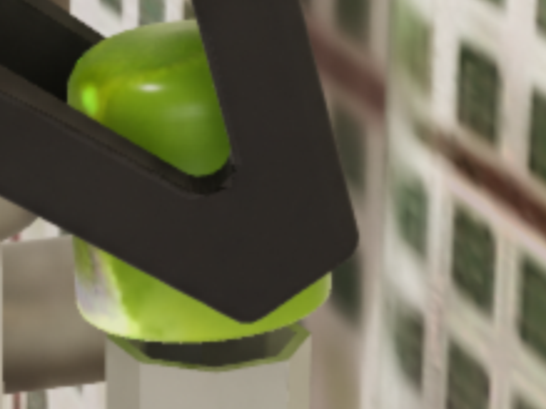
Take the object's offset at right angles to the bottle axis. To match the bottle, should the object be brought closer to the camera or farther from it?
Closer

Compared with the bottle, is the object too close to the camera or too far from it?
Too far

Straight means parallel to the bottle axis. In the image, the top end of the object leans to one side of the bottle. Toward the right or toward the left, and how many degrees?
Toward the left, 4°

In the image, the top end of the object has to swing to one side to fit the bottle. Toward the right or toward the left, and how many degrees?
Toward the right, 4°

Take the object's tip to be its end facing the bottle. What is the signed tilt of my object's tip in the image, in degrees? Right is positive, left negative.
4°
